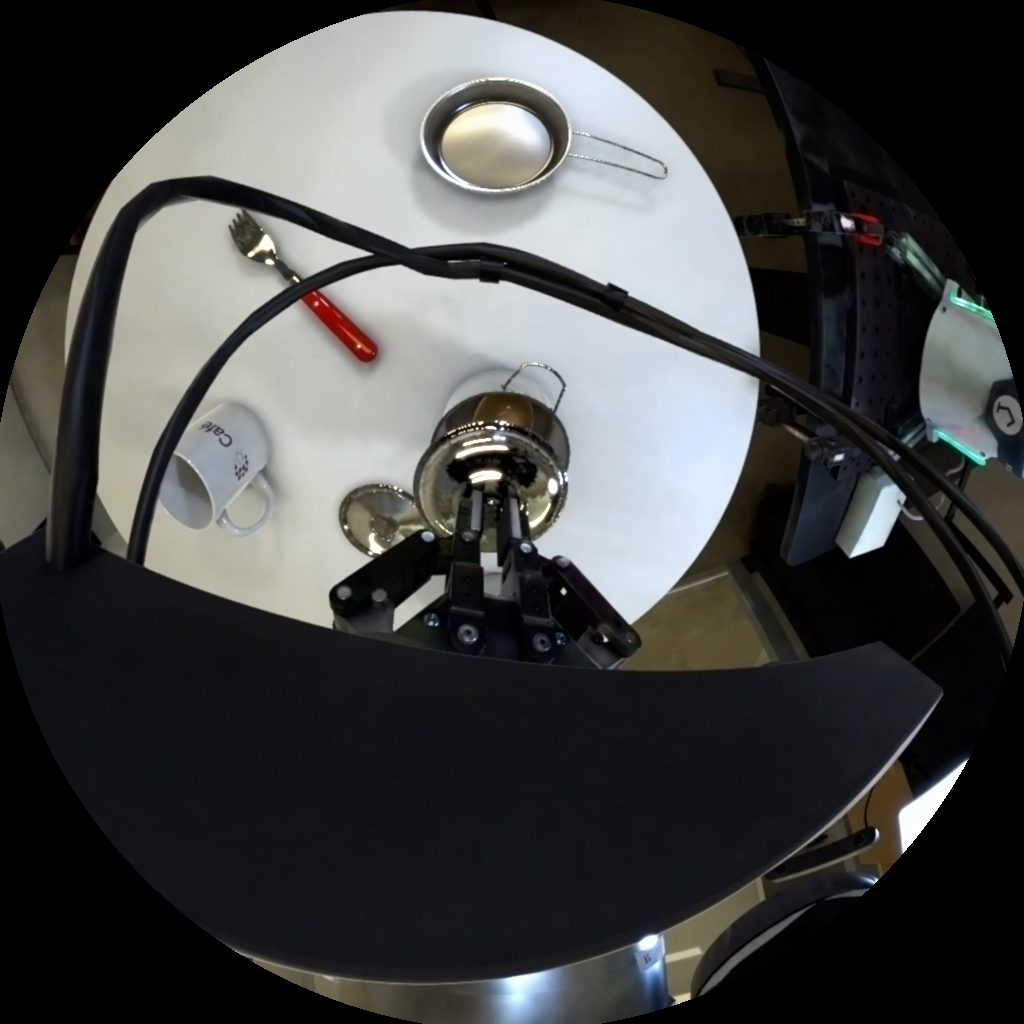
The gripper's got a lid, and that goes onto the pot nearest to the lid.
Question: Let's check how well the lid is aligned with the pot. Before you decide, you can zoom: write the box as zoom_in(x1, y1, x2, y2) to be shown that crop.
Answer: zoom_in(360, 300, 640, 580)
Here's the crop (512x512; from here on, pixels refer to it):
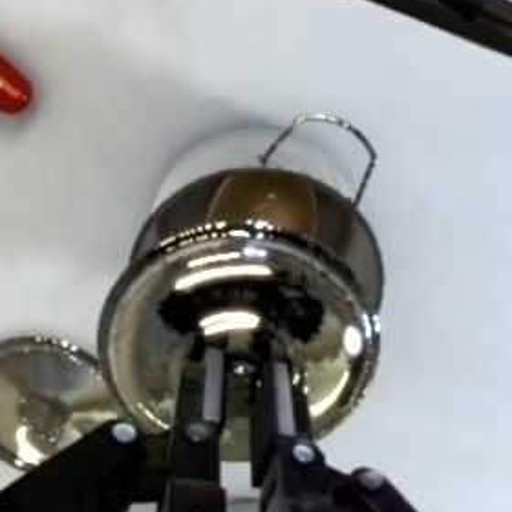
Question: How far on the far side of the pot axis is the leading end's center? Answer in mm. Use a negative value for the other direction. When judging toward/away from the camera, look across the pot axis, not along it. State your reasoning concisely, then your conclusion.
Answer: Leading end at (238, 354), pot at (256, 290)
Gap along the axis ≈ 28.7 mm
Pushed straight on, it lands at (238, 312)
Its miss has a component of 21.4 px further from the camera
Scale that way ≈ 2.39 px/mm
Offset = 21.4 / 2.39 = 9.0 mm
Final answer: 9.0
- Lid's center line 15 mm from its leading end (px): (238, 380)
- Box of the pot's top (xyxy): [126, 166, 385, 394]
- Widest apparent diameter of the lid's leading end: 283 px
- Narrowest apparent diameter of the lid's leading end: 239 px
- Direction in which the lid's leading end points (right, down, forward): [-0.05, -0.58, 0.81]
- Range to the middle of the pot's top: 23.9 cm
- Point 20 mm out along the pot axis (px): (257, 318)
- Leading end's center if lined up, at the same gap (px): (257, 331)
